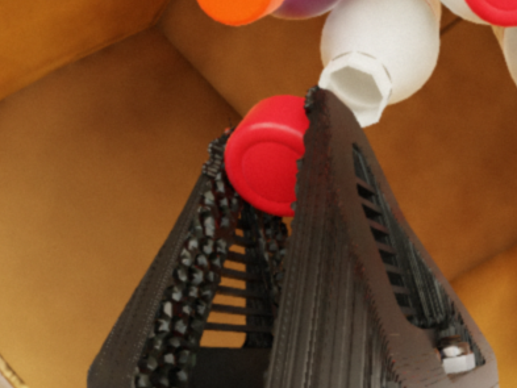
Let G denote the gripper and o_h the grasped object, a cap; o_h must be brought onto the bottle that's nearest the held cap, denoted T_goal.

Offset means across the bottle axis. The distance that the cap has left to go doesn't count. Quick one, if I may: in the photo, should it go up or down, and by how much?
Up, 2.9 mm

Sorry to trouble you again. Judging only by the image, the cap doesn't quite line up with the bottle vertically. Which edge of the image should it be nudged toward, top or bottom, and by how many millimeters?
Top, 2.9 mm

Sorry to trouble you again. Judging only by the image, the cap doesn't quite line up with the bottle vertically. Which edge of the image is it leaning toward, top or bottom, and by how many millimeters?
Bottom, 2.9 mm

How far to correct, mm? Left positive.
-9.3 mm

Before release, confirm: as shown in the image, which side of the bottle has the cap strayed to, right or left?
Left

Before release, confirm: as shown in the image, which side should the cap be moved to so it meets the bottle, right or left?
Right
